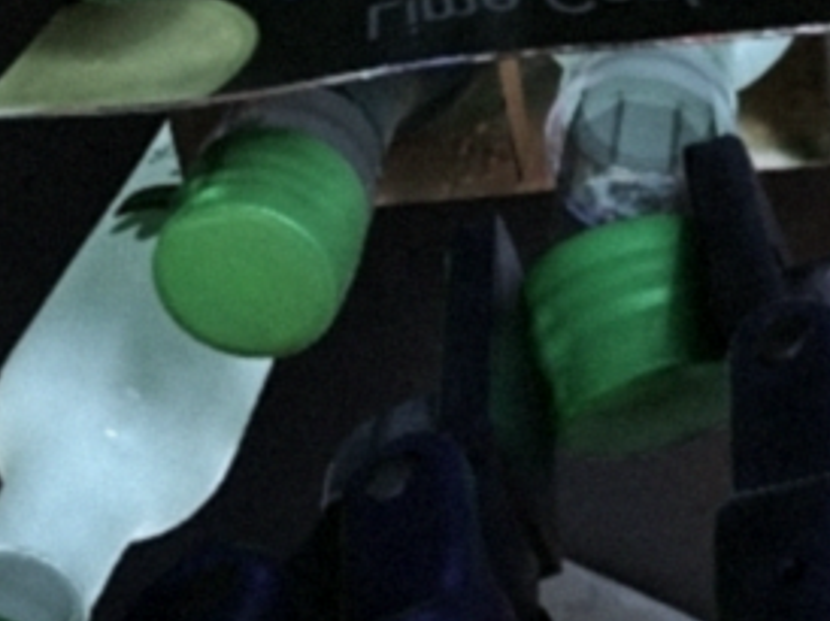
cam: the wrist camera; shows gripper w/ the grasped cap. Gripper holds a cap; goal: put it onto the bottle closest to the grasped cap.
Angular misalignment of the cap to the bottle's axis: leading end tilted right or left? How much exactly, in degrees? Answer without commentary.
21° left
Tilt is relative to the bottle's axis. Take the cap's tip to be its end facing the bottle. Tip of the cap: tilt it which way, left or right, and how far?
21° to the right
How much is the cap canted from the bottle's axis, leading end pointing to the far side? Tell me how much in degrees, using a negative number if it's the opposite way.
-25
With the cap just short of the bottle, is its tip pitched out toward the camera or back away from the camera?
Out toward the camera
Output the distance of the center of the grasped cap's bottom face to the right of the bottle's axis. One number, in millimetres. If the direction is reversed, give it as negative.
-1
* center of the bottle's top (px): [632, 228]
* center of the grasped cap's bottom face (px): [621, 267]
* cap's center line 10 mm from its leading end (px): [644, 349]
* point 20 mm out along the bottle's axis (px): [617, 343]
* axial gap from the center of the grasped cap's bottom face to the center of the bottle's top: 7 mm
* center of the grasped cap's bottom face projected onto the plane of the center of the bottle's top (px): [627, 227]
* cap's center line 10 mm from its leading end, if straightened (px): [614, 326]
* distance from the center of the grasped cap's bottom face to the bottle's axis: 1 mm
